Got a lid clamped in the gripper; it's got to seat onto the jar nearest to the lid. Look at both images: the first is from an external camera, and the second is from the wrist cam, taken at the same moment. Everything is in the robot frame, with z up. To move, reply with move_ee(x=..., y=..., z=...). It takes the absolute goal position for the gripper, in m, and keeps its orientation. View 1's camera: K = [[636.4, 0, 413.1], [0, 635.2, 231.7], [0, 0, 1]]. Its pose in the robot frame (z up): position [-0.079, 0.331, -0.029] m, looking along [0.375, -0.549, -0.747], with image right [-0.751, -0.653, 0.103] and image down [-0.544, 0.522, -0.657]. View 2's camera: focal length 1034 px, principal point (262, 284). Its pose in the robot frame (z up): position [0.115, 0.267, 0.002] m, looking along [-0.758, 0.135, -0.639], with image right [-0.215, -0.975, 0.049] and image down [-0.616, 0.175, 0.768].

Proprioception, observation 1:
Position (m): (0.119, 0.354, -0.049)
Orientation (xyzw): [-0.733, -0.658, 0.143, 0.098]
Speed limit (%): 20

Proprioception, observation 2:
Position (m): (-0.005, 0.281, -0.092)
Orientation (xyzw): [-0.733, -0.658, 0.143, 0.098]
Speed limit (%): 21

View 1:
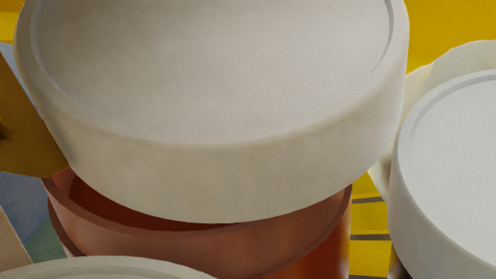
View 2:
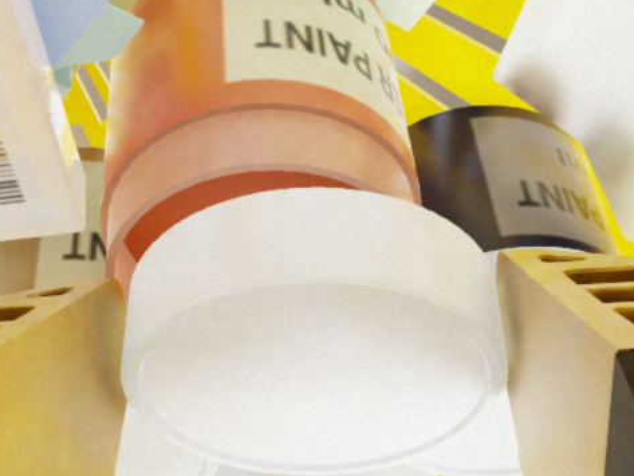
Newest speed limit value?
21%
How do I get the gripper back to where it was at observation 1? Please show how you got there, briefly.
Now at (-0.005, 0.281, -0.092)
Move by (0.124, 0.073, 0.043)
x: -0.005 + 0.124 = 0.119
y: 0.281 + 0.073 = 0.354
z: -0.092 + 0.043 = -0.049
=> move_ee(x=0.119, y=0.354, z=-0.049)
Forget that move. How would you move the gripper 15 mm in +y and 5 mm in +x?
move_ee(x=0.000, y=0.296, z=-0.092)
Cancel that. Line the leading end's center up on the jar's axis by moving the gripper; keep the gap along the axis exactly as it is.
move_ee(x=-0.003, y=0.287, z=-0.092)
